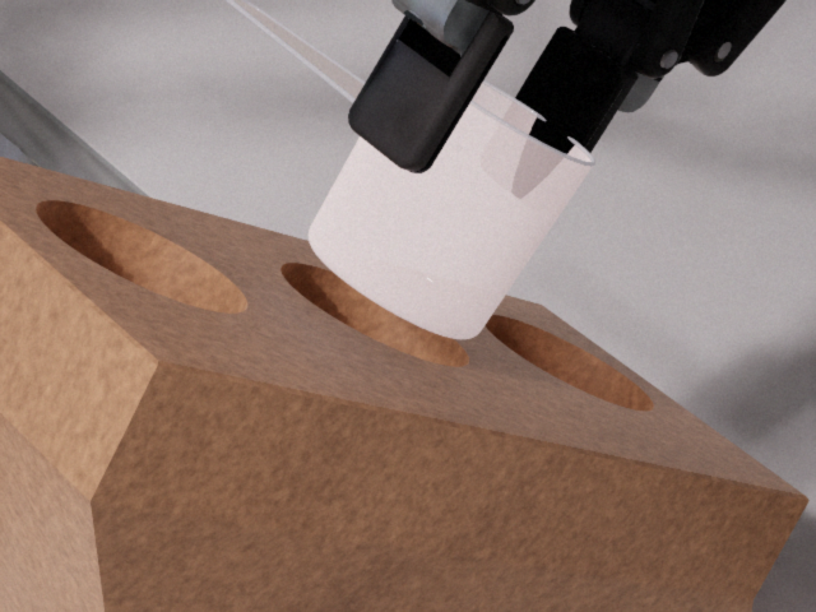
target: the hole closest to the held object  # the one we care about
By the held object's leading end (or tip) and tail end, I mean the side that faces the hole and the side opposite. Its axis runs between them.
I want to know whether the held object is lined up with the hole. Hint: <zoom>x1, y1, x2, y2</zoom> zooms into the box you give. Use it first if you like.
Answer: <zoom>210, 20, 610, 420</zoom>
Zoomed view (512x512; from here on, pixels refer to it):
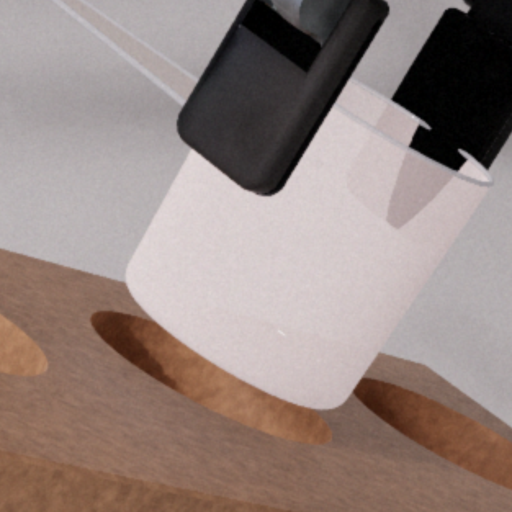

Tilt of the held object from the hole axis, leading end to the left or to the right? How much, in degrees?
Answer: 4 degrees left

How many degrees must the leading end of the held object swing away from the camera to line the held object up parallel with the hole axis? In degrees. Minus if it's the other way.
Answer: 0

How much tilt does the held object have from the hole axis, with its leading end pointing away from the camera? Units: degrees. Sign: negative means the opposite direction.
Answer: 0
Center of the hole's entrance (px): (211, 376)
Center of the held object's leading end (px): (228, 346)
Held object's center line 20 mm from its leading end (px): (288, 248)
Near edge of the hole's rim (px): (198, 403)
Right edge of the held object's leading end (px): (335, 410)
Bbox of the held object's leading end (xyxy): [121, 278, 335, 415]
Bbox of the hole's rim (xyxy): [90, 311, 332, 444]
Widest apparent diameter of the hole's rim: 269 px
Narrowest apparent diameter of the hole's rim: 57 px
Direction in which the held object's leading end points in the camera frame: [-0.51, 0.83, 0.20]
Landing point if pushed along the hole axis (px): (213, 376)
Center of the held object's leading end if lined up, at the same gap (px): (227, 345)
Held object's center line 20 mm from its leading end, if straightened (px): (281, 243)
